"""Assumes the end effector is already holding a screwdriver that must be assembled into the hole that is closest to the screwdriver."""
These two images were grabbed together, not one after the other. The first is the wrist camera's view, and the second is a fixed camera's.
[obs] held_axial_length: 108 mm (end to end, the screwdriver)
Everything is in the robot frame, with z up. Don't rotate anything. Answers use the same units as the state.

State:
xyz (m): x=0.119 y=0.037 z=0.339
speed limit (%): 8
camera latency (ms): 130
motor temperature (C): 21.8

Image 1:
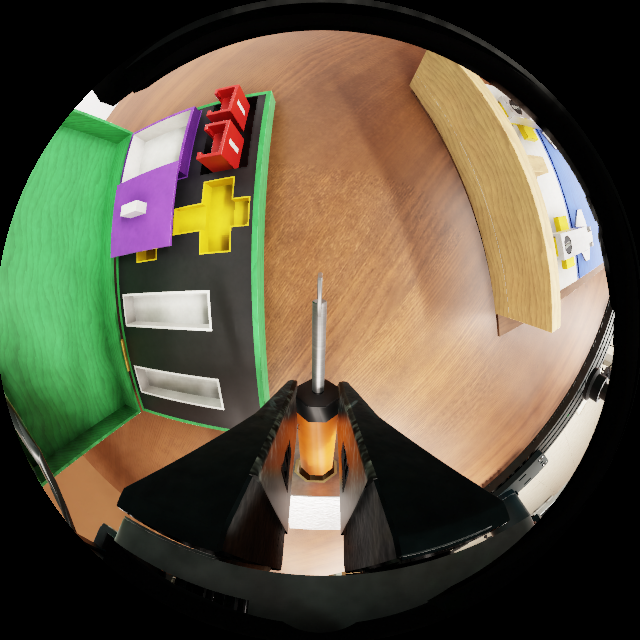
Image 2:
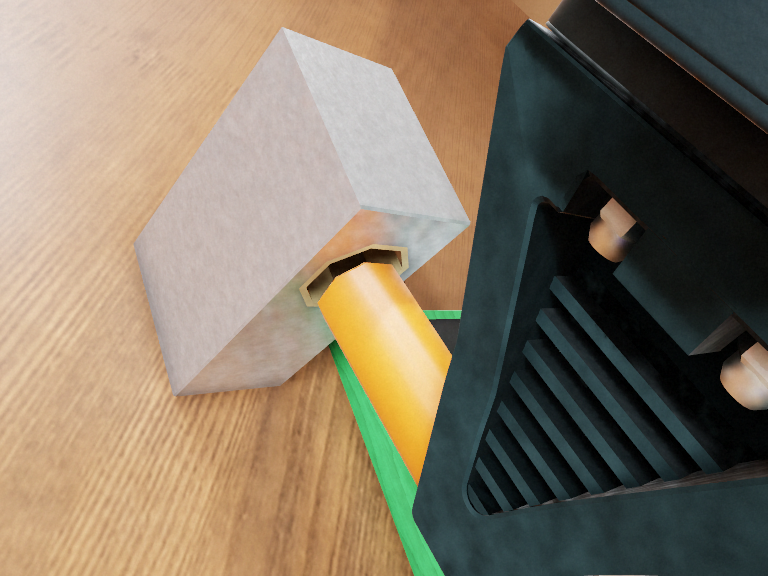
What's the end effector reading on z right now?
0.339 m
